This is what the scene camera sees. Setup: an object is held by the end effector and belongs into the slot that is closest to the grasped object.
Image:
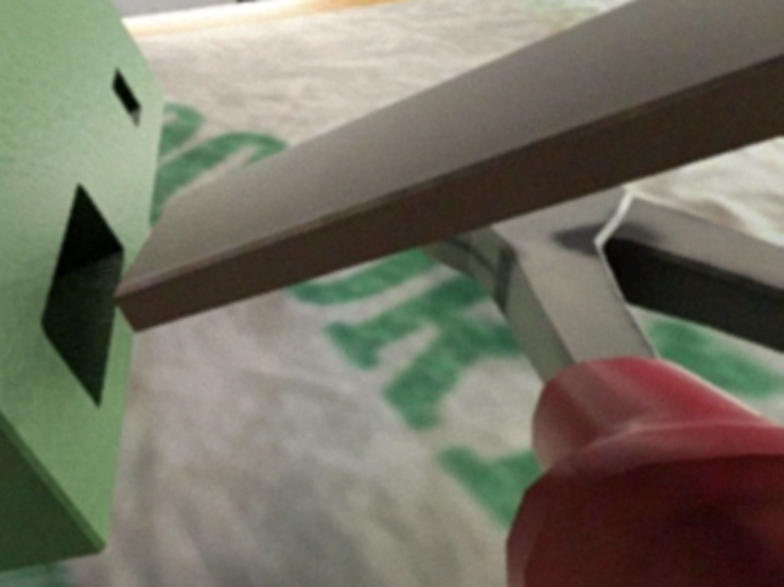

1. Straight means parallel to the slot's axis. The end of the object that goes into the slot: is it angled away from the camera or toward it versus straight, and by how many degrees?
Away from the camera, 11.5°
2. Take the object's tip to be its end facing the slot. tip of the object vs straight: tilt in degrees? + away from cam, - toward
+11.5°
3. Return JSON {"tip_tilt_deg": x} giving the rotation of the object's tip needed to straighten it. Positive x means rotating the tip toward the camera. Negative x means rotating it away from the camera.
{"tip_tilt_deg": 11.5}
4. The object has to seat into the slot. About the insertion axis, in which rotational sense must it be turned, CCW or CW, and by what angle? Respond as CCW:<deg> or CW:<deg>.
CCW:9.0
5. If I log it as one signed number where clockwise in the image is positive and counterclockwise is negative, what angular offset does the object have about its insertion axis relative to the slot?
9.0°
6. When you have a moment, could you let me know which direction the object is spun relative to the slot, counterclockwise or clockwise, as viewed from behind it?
Clockwise
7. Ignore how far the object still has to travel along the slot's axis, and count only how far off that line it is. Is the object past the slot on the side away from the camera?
Yes
